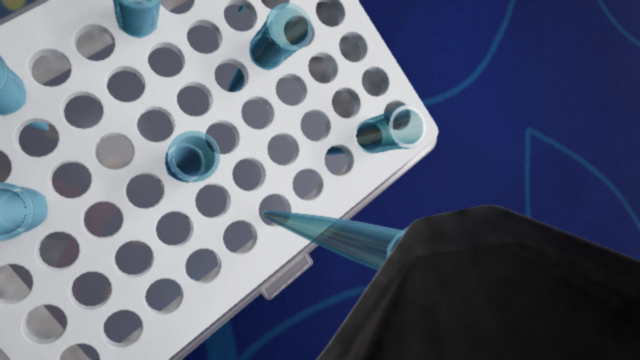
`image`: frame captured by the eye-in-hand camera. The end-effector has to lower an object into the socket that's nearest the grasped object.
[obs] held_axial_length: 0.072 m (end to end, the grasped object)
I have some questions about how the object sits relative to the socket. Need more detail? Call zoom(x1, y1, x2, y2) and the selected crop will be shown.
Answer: zoom(190, 140, 330, 280)
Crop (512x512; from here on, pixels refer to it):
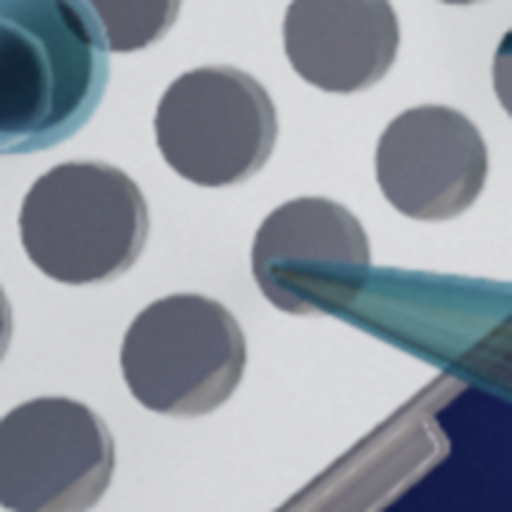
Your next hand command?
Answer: Swing the object's tail end 9.6 deg to the left and 6.0 deg toward the top of the picture, pivoting on its leading end. Move the object 2 mm to the right. Then slide it straight in.
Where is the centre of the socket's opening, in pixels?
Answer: (310, 257)
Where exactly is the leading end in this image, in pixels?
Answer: (274, 269)
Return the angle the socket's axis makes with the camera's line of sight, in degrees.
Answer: 15.5
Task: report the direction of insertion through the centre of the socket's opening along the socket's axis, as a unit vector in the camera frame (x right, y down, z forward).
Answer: [-0.35, 0.04, 0.93]
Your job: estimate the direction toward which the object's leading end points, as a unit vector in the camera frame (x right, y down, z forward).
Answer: [-0.50, -0.06, 0.86]
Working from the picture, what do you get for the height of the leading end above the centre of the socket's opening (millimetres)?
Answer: 0
